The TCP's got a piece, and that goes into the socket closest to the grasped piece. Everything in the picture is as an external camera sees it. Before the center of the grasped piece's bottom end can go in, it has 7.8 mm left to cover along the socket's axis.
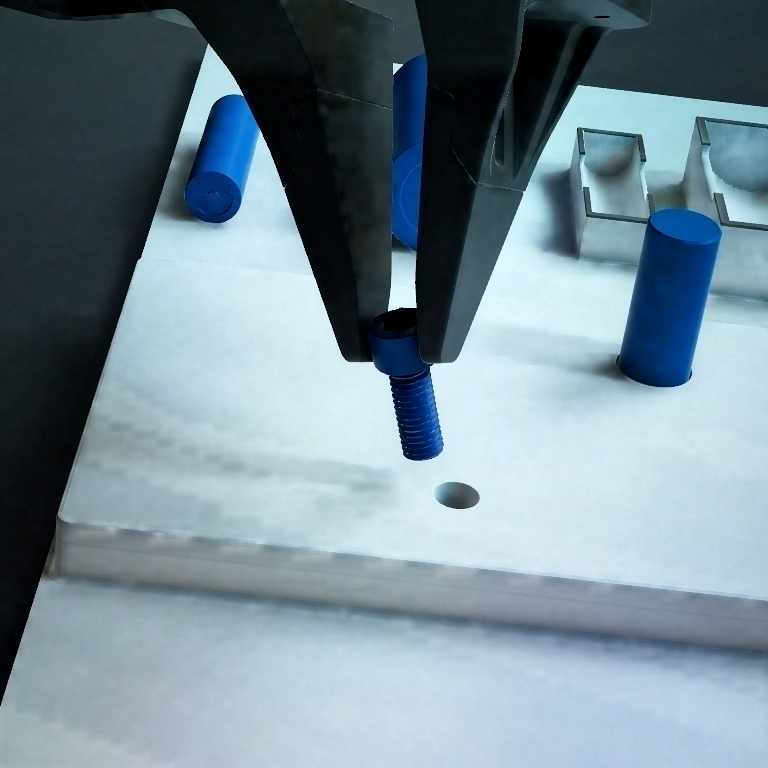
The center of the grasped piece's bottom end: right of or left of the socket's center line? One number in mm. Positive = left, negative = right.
8

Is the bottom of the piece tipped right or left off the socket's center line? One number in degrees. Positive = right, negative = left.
16

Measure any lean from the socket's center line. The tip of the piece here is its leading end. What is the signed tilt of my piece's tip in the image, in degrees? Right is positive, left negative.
16°

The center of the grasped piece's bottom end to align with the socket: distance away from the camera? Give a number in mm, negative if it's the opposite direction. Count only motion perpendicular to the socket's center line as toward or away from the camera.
-2
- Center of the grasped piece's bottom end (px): (423, 451)
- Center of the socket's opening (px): (456, 494)
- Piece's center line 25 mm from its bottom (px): (403, 339)
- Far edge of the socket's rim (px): (458, 482)
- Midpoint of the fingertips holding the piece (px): (408, 362)
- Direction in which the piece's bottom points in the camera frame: [0.16, 0.86, 0.48]
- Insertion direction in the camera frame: [-0.11, 0.84, 0.52]
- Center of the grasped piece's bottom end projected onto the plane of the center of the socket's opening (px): (419, 484)
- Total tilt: 16°
